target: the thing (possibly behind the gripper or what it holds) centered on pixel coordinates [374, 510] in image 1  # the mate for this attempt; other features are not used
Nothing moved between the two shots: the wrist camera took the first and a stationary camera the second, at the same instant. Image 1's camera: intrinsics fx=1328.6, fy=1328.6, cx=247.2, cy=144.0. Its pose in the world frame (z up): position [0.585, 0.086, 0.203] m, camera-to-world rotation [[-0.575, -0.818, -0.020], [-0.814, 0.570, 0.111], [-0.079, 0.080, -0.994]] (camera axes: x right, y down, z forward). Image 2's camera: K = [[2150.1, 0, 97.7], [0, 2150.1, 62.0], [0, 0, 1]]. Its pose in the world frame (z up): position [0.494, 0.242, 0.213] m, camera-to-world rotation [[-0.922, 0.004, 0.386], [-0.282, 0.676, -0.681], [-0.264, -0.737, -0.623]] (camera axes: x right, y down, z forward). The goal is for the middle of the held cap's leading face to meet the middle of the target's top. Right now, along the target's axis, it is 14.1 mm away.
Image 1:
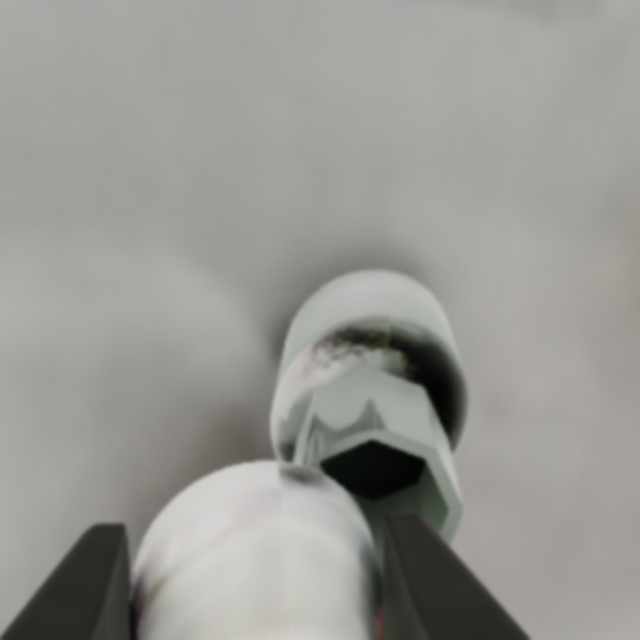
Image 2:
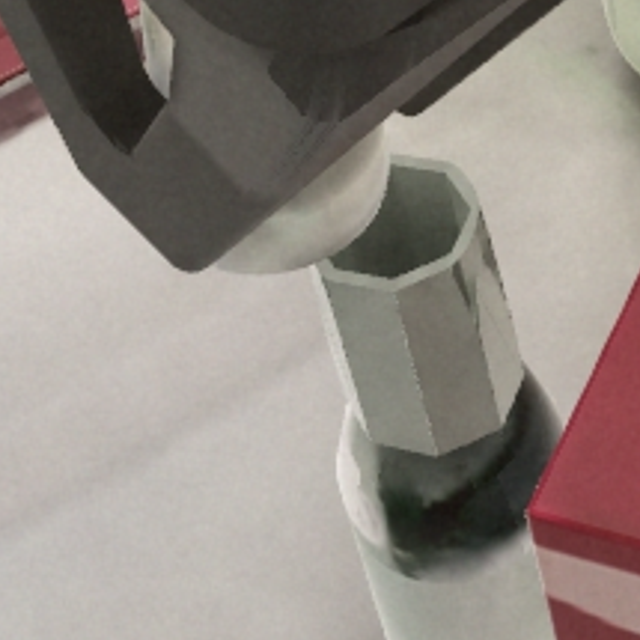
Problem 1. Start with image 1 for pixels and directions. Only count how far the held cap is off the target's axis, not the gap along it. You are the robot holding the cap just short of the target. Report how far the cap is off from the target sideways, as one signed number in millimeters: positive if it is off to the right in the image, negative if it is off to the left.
-11 mm

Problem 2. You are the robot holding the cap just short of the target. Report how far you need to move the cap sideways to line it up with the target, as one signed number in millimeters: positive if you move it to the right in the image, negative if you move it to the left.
+11 mm

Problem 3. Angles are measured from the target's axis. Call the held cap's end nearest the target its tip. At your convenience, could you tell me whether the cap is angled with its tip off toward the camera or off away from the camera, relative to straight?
Toward

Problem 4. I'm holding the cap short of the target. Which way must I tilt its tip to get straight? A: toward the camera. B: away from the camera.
B

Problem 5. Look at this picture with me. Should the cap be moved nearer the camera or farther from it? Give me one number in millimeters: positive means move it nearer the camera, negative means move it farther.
+1 mm

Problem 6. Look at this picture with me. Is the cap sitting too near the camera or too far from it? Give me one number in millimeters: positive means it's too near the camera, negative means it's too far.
-1 mm

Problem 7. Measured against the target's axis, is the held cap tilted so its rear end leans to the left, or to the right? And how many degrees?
Right, 6°

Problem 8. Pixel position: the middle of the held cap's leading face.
(253, 568)

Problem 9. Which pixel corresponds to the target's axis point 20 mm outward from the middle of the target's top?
(378, 594)

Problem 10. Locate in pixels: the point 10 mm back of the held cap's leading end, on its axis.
(256, 625)

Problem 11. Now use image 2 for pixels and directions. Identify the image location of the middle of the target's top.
(390, 220)

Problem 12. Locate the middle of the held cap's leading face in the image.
(271, 184)

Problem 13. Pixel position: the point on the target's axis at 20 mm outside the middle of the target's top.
(348, 58)

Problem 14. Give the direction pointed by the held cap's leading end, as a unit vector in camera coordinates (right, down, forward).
[0.14, 0.76, 0.64]

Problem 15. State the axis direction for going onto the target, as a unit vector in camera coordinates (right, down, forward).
[0.26, 0.74, 0.62]

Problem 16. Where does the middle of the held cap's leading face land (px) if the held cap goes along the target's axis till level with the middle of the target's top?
(304, 294)

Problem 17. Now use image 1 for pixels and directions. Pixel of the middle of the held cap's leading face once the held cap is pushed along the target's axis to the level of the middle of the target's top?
(263, 512)

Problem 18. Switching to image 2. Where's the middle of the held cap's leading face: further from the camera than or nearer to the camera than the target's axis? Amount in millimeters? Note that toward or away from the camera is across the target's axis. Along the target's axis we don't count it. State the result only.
Nearer, 6 mm

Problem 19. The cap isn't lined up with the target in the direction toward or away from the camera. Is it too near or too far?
Too near
